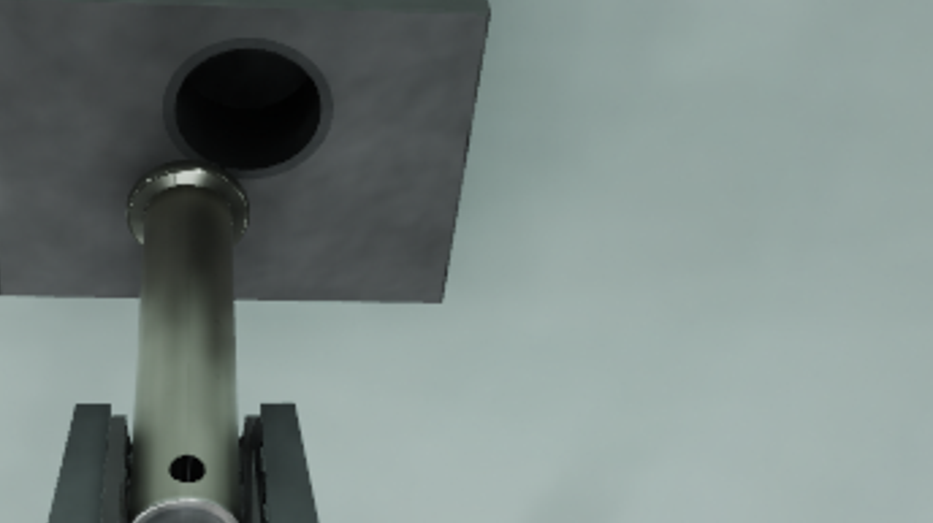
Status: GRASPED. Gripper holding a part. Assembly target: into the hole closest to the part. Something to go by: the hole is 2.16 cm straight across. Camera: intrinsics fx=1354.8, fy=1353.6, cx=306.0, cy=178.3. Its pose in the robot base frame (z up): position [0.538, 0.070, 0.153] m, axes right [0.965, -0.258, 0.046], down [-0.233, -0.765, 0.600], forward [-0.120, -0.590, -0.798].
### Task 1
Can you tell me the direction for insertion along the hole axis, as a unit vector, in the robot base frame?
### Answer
[0.00, 0.00, -1.00]
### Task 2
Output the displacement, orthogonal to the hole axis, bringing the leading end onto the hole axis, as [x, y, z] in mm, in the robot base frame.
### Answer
[13.9, 14.4, 0.0]
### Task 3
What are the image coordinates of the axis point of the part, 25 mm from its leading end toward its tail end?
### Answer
[187, 316]
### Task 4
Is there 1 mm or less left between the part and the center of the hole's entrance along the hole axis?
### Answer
yes
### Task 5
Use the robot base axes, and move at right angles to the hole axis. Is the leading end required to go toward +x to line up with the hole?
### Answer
yes
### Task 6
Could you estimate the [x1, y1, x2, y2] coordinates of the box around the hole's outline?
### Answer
[174, 48, 321, 170]
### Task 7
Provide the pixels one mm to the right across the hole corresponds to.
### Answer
6.8
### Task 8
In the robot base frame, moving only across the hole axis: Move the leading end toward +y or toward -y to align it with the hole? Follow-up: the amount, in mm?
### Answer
14.4 mm +y
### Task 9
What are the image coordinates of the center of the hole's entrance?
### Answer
[248, 111]
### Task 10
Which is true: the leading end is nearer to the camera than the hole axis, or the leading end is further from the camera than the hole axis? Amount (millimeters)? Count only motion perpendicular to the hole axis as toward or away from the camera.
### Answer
18.0 mm further
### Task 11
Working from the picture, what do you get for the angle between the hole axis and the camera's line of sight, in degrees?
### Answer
34
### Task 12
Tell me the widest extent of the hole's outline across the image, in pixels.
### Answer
147
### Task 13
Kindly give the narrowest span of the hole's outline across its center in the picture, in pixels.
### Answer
121
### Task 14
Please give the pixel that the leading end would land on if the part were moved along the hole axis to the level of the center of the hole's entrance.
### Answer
[188, 206]
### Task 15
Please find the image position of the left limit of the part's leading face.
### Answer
[126, 207]
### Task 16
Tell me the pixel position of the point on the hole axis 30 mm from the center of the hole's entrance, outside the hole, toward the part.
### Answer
[250, 240]
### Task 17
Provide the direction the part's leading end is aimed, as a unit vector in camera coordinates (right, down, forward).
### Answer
[-0.07, -0.60, 0.80]
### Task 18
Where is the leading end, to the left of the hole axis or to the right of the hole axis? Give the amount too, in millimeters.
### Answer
8.9 mm left
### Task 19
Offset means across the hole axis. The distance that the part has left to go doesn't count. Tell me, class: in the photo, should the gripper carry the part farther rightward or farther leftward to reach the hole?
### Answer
It should carry it farther rightward.
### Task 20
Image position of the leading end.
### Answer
[188, 207]
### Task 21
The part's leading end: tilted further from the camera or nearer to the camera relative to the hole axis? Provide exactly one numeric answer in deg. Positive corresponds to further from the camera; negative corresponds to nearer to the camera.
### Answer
0
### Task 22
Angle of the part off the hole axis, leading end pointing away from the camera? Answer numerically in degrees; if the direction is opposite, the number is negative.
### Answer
0
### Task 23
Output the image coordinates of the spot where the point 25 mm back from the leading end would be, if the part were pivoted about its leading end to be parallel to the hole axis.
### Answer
[183, 317]
